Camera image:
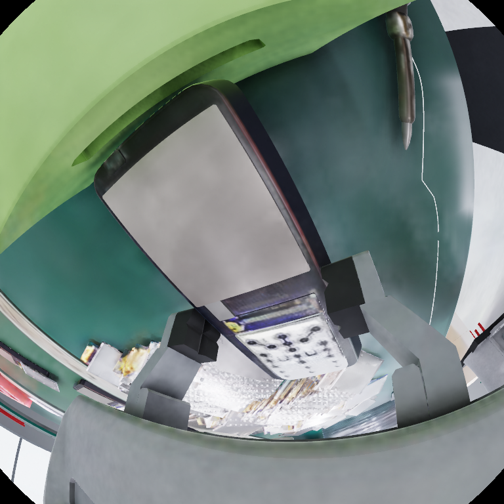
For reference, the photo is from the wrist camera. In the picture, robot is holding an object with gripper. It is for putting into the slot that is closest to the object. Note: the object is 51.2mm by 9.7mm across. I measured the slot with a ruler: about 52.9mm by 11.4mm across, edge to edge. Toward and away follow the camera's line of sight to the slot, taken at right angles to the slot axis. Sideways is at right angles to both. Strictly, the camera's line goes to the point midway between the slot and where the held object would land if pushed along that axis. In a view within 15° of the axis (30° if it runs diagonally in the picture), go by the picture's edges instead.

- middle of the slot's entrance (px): [160, 94]
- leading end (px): [143, 126]
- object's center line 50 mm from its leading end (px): [240, 264]
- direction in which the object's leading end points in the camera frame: [-0.50, -0.73, -0.47]
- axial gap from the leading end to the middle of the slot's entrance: 2.2 mm
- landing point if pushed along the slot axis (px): [138, 120]
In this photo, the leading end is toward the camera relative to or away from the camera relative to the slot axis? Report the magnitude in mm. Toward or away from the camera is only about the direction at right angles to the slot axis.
away, 11.4 mm
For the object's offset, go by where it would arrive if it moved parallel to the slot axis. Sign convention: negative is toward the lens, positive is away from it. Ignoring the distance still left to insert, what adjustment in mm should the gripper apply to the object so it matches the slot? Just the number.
-11.4
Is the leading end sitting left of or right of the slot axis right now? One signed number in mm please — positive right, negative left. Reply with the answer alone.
-7.6
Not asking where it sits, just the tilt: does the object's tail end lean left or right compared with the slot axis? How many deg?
right, 1.1°
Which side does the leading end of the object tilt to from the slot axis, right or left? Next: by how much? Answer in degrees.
left, 1.1°
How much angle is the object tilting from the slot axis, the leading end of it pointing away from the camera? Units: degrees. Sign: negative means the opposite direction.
3.7
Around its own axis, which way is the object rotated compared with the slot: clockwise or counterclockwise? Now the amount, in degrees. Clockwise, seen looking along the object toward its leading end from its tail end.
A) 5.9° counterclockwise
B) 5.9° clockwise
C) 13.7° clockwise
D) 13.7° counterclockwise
D
